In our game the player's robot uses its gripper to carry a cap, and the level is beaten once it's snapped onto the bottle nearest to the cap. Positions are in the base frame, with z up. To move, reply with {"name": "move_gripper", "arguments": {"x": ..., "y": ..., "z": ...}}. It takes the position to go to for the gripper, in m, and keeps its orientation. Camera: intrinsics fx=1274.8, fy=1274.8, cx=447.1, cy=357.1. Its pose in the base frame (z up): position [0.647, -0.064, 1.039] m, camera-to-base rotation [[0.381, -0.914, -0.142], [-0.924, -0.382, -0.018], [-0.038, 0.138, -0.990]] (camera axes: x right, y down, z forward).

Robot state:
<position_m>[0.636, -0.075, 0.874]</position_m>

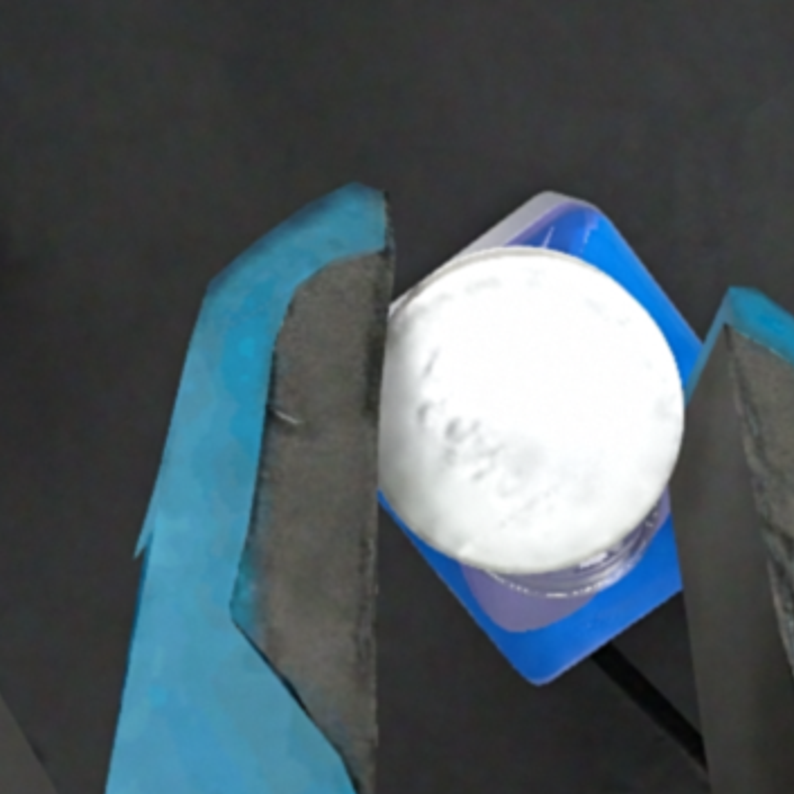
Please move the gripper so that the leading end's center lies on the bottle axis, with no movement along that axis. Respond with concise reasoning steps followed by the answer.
Now at [0.636, -0.075, 0.874]
Move by [-0.016, -0.013, 0.000]
x: 0.636 - 0.016 = 0.620
y: -0.075 - 0.013 = -0.088
z: 0.874 + 0.000 = 0.874
Answer: {"name": "move_gripper", "arguments": {"x": 0.620, "y": -0.088, "z": 0.874}}
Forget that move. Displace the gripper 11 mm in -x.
{"name": "move_gripper", "arguments": {"x": 0.625, "y": -0.075, "z": 0.874}}
